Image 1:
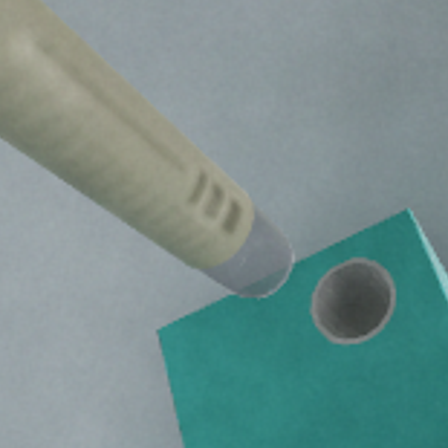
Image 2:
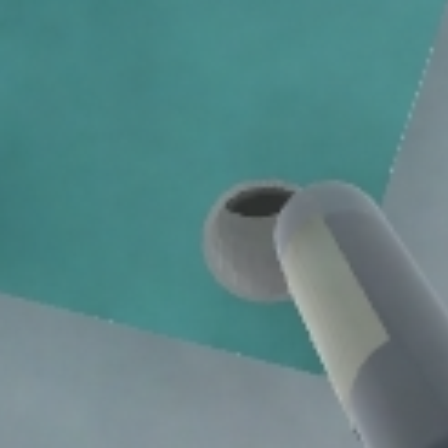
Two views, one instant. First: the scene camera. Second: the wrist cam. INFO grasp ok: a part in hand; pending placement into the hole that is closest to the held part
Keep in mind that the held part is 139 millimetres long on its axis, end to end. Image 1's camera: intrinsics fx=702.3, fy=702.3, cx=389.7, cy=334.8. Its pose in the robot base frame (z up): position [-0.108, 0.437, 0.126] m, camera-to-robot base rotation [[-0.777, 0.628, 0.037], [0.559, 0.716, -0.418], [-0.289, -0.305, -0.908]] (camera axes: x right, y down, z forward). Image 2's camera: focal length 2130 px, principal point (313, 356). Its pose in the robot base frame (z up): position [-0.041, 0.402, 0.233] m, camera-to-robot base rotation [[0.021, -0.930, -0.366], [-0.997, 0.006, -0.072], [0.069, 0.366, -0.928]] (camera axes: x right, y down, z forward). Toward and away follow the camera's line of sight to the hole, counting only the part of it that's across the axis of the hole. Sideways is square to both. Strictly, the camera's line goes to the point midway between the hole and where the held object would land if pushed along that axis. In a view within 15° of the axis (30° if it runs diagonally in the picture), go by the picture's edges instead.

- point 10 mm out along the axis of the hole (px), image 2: (273, 276)
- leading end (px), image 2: (324, 226)
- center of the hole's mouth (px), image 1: (351, 300)

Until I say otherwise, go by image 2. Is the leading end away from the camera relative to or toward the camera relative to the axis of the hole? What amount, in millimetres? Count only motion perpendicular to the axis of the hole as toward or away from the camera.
toward, 4.2 mm
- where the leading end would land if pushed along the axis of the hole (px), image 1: (305, 302)
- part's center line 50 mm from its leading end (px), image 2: (441, 434)
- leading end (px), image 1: (265, 268)

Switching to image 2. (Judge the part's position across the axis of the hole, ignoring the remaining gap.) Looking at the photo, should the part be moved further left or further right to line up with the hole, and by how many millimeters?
Further left, 5.3 mm

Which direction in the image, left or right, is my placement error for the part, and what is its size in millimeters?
Right, 5.3 mm
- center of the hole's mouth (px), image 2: (268, 240)

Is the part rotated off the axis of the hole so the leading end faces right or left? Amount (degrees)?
left, 5°
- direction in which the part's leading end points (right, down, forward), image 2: [-0.15, -0.33, 0.93]
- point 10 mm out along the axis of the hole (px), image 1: (323, 271)
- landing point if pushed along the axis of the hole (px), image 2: (315, 186)
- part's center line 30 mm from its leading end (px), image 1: (79, 119)
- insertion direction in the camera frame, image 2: [-0.07, -0.37, 0.93]
